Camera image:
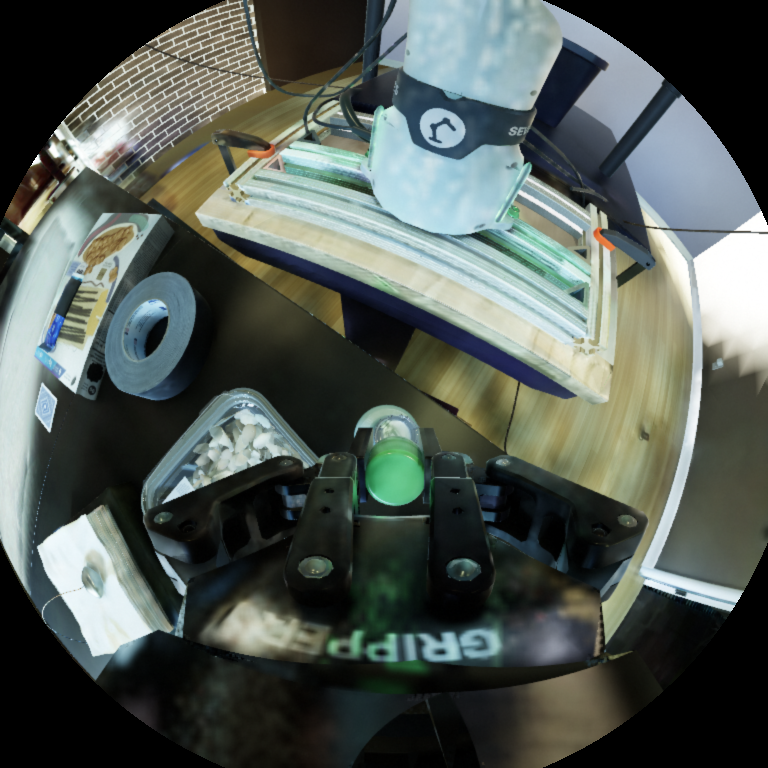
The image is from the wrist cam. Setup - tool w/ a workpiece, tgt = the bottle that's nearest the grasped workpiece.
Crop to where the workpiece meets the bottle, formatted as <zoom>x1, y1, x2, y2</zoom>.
<zoom>320, 390, 460, 530</zoom>
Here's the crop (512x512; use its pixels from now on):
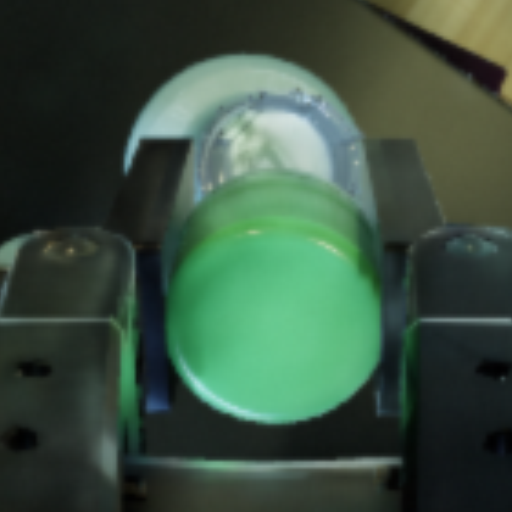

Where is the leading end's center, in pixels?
[276, 264]

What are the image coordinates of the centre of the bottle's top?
[294, 166]

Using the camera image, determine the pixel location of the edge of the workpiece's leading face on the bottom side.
[277, 356]

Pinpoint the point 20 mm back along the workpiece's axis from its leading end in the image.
[274, 327]

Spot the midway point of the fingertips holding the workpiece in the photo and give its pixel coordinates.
[278, 208]

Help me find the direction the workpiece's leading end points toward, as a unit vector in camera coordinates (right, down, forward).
[0.05, -0.08, 1.00]

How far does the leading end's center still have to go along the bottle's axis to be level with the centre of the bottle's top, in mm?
Can't tell exactly from nearly end-on: about 0 to 15 mm. A side view would help.

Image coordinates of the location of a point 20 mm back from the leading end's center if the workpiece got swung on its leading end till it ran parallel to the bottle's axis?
[300, 277]

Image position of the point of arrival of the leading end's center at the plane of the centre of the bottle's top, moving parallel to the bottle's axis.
[269, 260]

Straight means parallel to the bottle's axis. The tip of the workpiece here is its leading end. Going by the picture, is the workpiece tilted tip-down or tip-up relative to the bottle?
tip-up

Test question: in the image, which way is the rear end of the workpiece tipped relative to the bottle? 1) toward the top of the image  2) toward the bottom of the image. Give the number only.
2

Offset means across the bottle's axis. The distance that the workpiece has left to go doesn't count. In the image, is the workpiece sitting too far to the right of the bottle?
No

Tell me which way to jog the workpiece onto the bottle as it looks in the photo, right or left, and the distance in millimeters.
Right, 3 millimeters

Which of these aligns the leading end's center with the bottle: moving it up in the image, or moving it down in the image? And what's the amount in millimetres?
up, 12 mm
